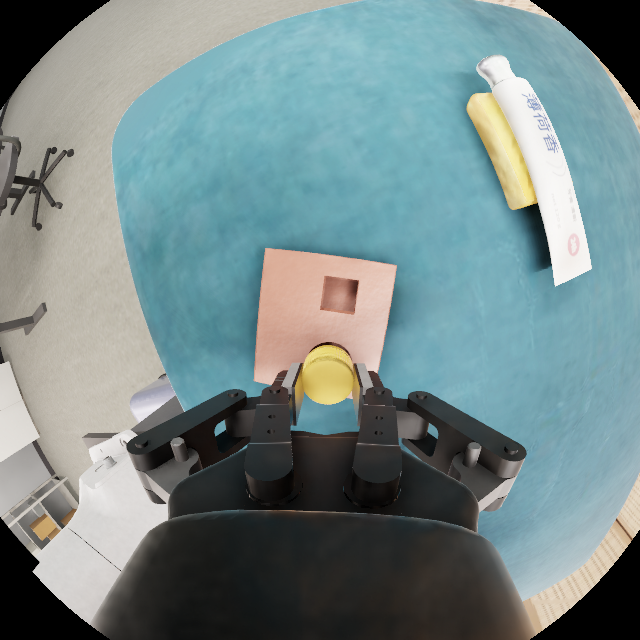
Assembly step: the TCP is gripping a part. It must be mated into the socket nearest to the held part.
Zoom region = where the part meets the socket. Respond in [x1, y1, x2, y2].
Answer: [280, 310, 390, 420]
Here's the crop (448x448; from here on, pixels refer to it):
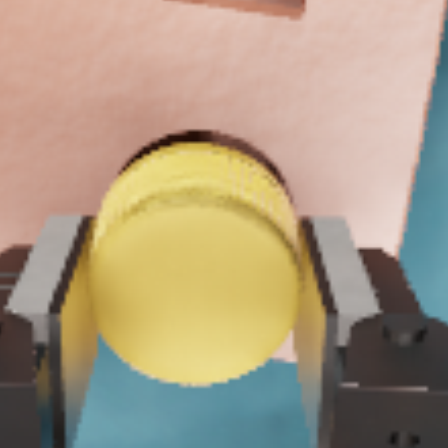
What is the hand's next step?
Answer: Tilt the part's tail end 4 deg left, pivoting on its leading end. Shift the part 2.6 mm away from the camera. Then slide it straight in.
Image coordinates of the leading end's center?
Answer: (196, 238)
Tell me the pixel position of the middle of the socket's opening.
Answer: (200, 221)
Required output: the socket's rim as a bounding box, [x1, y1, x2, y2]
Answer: [106, 130, 295, 307]
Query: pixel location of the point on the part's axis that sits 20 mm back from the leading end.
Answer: (194, 294)
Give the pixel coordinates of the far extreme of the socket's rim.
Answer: (182, 305)
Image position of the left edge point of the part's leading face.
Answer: (98, 219)
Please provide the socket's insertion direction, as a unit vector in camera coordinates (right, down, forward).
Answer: [0.11, -0.18, 0.98]
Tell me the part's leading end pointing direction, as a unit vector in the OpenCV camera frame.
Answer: [0.04, -0.21, 0.98]
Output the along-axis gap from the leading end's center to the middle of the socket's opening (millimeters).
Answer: 14.4 mm
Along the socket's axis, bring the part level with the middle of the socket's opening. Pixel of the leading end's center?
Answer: (203, 207)
